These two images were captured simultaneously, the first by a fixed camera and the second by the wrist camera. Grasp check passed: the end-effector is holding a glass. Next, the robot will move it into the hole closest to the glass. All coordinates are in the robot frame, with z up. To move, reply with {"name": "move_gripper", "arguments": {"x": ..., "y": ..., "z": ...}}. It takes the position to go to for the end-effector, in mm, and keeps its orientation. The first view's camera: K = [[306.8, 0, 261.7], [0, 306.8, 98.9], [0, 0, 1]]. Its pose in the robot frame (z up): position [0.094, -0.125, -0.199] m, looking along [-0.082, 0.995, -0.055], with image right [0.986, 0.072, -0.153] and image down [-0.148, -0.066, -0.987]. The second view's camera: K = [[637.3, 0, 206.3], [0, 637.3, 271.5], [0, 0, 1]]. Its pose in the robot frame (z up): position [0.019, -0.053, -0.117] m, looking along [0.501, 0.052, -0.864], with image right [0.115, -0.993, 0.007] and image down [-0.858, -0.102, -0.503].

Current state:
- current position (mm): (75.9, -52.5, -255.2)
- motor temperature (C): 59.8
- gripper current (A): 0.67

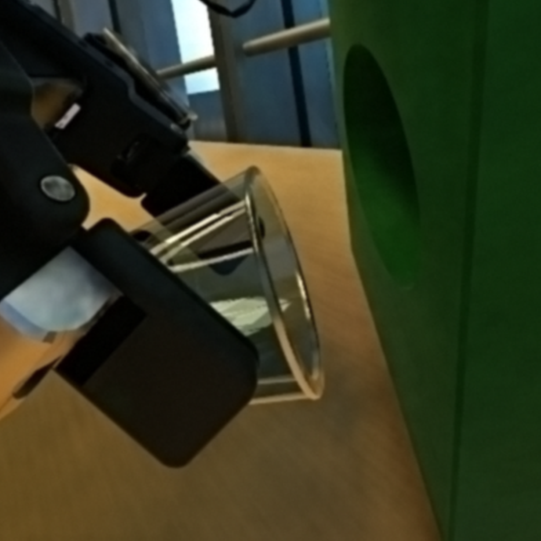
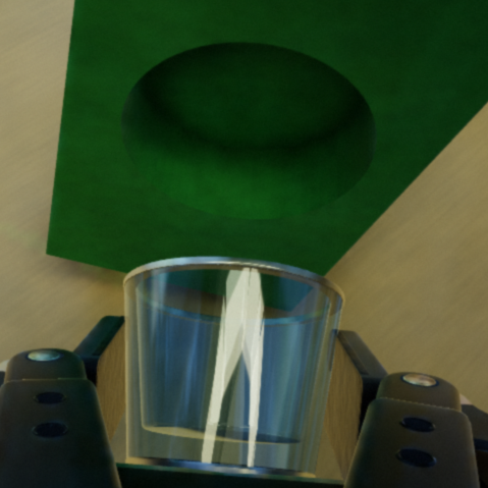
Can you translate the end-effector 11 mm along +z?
{"name": "move_gripper", "arguments": {"x": 75.9, "y": -52.5, "z": -244.2}}
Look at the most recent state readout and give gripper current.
0.67 A
